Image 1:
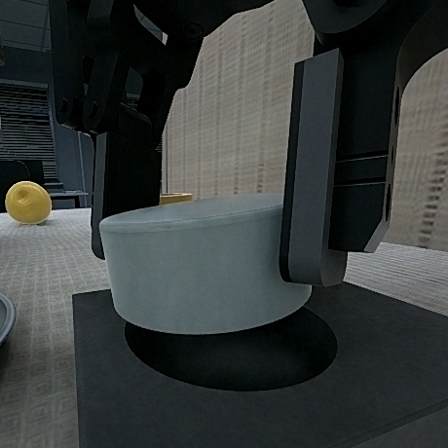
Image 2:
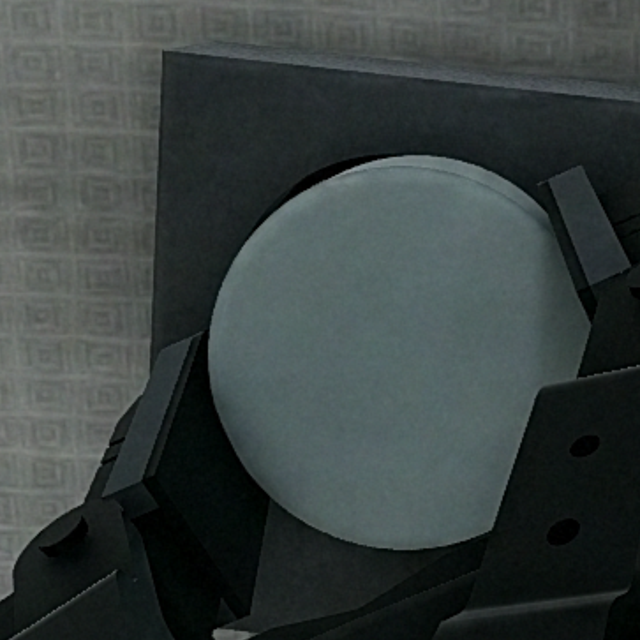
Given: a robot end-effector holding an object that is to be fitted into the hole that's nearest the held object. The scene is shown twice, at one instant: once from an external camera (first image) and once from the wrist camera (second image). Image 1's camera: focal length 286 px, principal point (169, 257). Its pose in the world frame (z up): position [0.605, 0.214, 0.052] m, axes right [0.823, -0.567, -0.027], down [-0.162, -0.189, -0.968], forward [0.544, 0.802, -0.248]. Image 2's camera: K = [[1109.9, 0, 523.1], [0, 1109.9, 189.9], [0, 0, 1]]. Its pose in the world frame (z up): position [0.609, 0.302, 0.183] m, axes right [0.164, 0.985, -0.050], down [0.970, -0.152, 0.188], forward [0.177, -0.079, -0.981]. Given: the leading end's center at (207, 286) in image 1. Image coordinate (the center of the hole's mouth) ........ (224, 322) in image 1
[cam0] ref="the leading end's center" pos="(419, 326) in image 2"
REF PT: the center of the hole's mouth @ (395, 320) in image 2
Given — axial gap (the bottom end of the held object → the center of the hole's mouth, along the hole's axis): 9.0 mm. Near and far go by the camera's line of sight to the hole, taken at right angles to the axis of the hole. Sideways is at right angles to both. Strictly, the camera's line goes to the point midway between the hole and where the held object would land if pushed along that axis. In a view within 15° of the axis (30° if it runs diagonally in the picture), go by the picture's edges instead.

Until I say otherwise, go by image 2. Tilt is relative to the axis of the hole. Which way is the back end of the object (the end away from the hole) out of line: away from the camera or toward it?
Toward it
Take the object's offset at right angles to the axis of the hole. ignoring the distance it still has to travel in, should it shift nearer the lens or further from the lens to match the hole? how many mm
further from the lens, 4 mm
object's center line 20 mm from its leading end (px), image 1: (200, 214)
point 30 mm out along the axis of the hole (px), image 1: (226, 210)
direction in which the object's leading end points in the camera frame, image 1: [0.13, 0.96, 0.25]
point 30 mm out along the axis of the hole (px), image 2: (358, 388)
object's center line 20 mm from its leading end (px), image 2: (404, 358)
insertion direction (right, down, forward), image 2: [0.05, -0.19, 0.98]
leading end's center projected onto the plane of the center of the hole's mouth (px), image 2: (427, 308)
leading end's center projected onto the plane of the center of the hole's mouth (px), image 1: (207, 316)
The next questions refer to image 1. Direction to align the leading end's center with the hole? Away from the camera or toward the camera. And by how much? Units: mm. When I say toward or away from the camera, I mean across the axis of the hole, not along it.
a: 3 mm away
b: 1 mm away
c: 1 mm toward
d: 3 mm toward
d
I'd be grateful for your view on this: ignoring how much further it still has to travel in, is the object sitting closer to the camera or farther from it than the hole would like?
farther
